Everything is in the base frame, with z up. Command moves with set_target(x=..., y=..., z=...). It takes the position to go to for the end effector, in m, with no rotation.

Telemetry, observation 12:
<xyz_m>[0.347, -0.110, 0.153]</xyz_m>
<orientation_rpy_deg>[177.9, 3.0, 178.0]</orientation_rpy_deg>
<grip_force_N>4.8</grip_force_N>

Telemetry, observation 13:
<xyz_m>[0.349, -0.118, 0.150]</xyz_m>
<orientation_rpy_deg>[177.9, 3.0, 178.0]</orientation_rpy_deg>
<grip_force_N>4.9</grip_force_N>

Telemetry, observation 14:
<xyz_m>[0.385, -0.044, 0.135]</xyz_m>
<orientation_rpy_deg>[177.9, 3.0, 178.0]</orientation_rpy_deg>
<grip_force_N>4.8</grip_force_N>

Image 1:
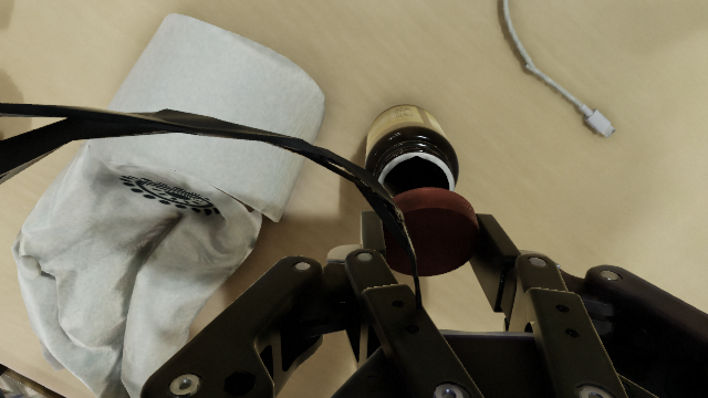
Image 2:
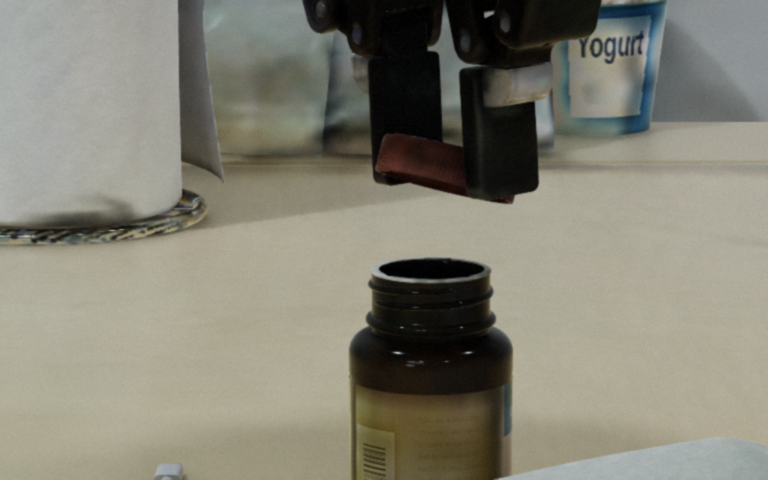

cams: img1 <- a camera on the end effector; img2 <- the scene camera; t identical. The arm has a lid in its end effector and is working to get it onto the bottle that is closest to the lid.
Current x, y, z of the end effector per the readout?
[0.385, -0.044, 0.135]
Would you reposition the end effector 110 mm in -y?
set_target(x=0.385, y=-0.154, z=0.135)
